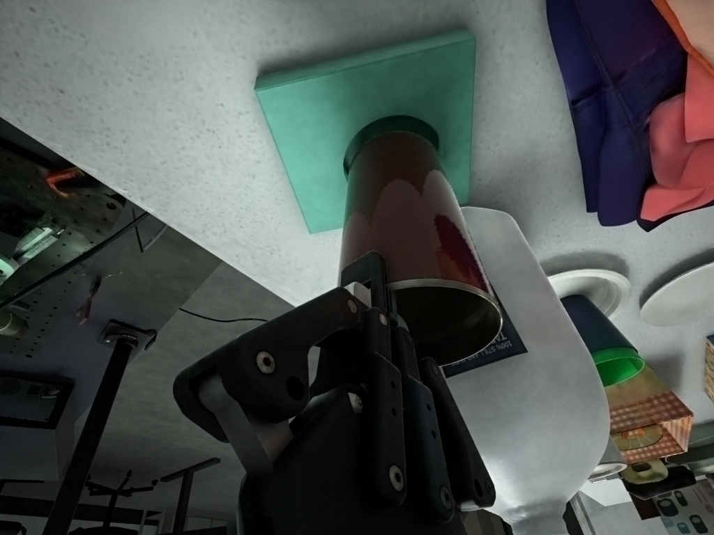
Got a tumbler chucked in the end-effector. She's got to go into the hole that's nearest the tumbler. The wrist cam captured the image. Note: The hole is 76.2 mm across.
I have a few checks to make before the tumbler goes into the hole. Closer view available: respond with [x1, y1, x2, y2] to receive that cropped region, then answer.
[250, 70, 570, 390]
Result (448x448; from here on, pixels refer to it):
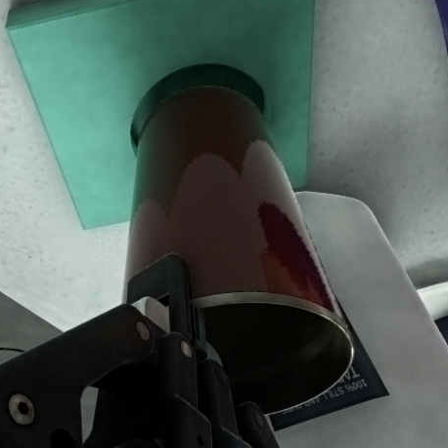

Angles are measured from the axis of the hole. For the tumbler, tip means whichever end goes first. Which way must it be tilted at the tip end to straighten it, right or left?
left

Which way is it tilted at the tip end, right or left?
right

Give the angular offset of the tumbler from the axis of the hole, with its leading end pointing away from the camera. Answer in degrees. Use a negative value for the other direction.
-1

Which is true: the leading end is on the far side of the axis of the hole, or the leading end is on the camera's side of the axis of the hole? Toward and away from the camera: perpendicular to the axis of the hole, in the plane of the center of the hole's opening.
Far side

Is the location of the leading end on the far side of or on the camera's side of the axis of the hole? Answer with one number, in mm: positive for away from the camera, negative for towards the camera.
3.3
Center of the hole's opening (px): (200, 131)
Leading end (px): (202, 141)
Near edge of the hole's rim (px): (183, 68)
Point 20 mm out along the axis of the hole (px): (206, 153)
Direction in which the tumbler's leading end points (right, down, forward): [-0.02, -0.77, 0.63]
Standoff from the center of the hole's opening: 4.7 mm
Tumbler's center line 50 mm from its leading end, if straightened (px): (218, 201)
